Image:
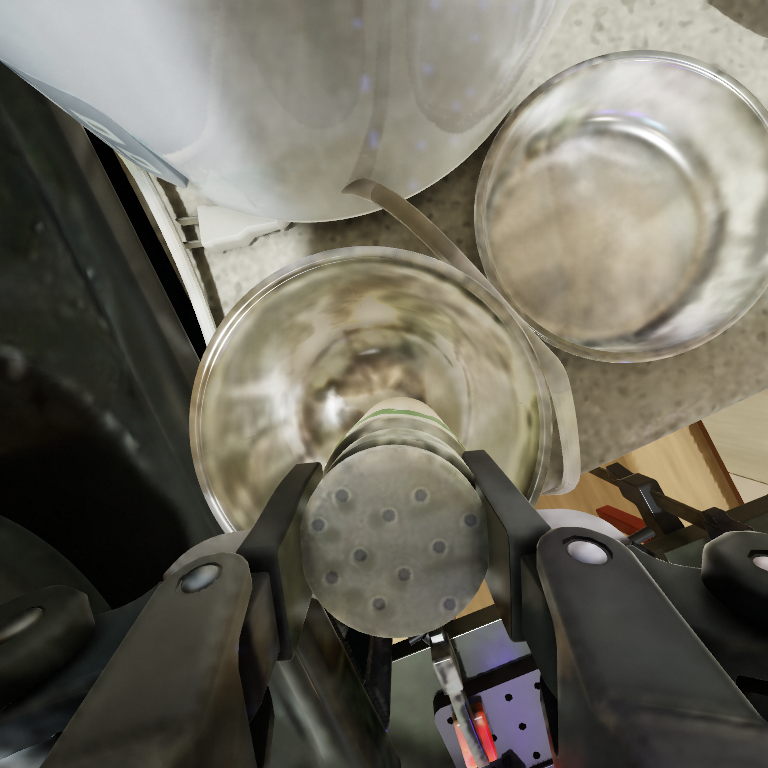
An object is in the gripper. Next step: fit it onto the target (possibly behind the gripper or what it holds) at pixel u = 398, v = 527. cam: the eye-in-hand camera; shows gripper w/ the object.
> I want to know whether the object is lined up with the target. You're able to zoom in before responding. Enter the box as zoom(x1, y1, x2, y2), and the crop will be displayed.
zoom(250, 370, 610, 730)
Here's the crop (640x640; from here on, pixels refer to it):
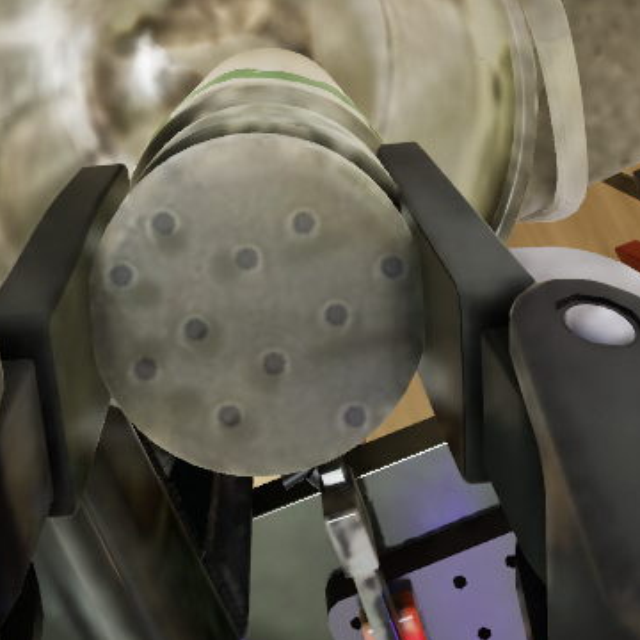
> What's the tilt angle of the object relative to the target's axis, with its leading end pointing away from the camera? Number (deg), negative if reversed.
0
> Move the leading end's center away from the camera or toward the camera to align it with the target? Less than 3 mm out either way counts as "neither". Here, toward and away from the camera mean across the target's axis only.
neither
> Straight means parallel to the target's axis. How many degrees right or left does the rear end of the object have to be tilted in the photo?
3° left.
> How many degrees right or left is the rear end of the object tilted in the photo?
3° right.
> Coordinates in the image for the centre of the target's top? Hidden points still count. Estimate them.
x=264, y=280
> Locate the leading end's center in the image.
x=256, y=290
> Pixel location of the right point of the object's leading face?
x=417, y=296
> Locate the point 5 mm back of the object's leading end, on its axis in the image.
x=257, y=312
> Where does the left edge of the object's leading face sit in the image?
x=95, y=284
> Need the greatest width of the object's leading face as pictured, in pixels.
322
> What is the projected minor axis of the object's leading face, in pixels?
314
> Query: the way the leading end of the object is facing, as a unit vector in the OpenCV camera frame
[0.00, -0.03, 1.00]
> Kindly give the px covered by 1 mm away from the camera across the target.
7.8
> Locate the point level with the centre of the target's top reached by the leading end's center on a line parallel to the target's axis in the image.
x=257, y=279
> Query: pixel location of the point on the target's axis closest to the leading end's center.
x=263, y=291
